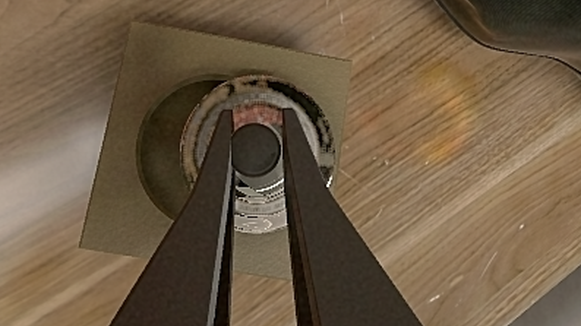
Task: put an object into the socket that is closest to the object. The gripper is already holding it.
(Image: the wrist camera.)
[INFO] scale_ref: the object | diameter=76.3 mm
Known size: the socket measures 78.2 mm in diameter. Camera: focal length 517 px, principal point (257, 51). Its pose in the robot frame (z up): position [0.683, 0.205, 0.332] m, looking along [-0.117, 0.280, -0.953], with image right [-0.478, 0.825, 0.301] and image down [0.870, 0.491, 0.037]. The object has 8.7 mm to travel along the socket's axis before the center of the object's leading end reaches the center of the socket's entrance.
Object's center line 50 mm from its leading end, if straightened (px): (270, 149)
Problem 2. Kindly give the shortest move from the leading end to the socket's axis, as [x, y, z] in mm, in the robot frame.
[9.0, -18.7, -4.6]
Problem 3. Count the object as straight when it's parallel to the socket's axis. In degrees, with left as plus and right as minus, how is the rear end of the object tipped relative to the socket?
+7°
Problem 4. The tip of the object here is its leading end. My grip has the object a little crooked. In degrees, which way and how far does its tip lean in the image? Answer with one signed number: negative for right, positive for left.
-7°
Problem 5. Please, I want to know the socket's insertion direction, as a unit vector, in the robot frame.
[0.11, 0.29, -0.95]
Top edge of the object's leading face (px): (257, 75)
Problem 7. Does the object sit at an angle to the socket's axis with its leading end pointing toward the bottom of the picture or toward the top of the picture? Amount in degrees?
Up, 1°
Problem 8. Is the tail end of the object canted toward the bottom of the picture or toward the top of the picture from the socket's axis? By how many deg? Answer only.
Down, 1°
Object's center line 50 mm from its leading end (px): (256, 151)
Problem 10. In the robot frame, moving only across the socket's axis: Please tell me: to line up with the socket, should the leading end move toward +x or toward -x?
+x
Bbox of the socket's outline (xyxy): [135, 73, 290, 230]
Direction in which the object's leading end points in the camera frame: [0.01, 0.19, 0.98]
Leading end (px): (257, 151)
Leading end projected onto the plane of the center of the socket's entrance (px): (255, 152)
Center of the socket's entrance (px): (214, 149)
